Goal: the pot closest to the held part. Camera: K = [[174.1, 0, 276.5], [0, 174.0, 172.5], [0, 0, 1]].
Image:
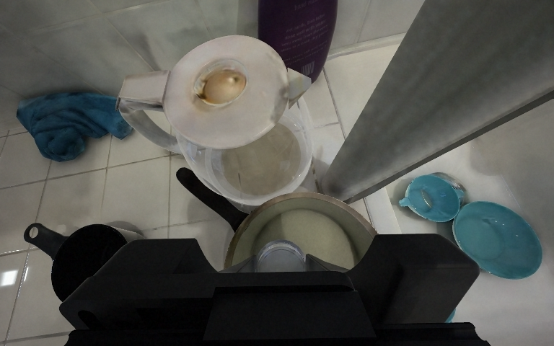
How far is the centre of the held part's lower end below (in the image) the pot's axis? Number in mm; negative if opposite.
-7.4
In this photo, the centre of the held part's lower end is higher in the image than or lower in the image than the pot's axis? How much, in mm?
Higher, 7.4 mm
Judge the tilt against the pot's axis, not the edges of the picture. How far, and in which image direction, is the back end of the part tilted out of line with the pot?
5° to the right
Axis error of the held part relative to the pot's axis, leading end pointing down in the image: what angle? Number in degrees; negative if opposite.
+7
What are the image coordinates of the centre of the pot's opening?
(305, 276)
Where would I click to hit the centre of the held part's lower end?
(281, 268)
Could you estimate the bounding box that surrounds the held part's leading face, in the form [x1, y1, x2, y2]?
[254, 239, 308, 301]
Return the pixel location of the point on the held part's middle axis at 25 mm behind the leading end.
(281, 271)
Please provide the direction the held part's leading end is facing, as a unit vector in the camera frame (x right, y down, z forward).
[0.02, 0.40, 0.92]
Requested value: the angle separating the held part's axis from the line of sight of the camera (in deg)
5°
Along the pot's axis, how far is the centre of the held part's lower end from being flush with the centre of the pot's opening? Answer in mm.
Hard to tell when looking along the axis: probably 1 to 21 mm. A side view would settle it.
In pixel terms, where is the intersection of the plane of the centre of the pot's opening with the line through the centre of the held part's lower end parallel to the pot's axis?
(281, 267)
